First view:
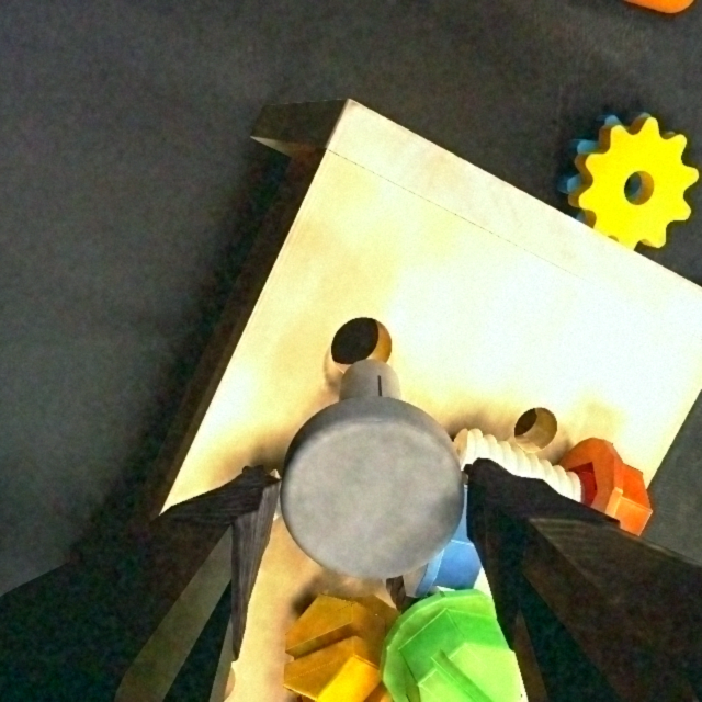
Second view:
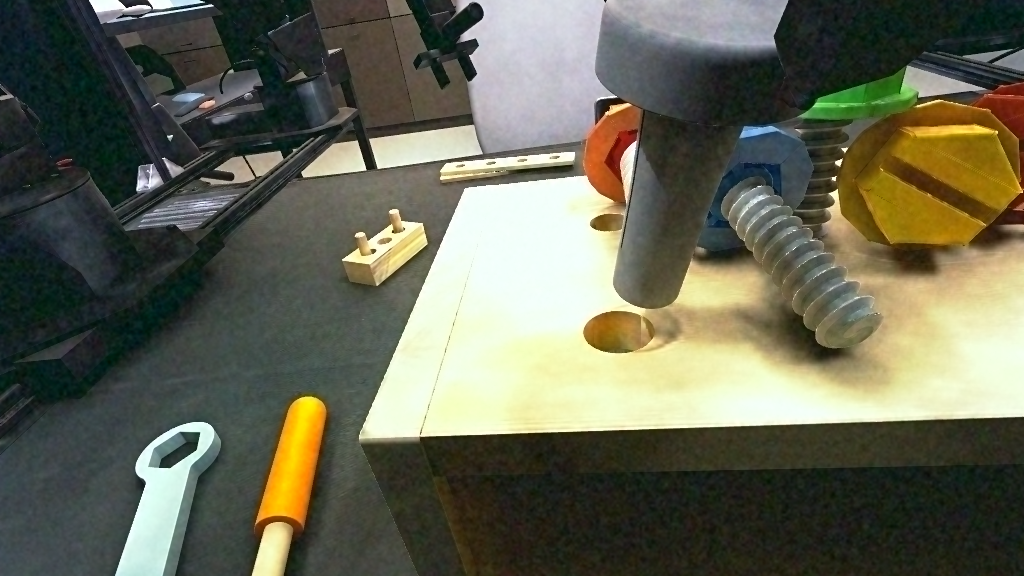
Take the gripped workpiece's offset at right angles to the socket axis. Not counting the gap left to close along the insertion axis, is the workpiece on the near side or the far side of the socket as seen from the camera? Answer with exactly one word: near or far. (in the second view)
far
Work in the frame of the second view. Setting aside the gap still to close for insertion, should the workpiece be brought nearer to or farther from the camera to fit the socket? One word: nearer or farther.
nearer
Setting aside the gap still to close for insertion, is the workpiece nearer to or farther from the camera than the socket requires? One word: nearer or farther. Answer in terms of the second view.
farther
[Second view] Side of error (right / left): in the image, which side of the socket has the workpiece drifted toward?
Right
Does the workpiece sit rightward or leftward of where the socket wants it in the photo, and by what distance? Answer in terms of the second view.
Rightward, 6.0 mm
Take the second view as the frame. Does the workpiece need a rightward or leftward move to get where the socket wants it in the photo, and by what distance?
Leftward, 6.0 mm
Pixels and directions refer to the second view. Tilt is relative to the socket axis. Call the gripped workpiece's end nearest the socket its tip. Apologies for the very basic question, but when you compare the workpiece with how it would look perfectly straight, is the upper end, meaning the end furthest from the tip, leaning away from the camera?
No
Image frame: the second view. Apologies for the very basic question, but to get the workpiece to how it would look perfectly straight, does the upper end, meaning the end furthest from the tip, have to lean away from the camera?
Yes
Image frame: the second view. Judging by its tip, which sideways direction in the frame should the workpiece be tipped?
Right
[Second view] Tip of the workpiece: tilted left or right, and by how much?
Left by 10.8°
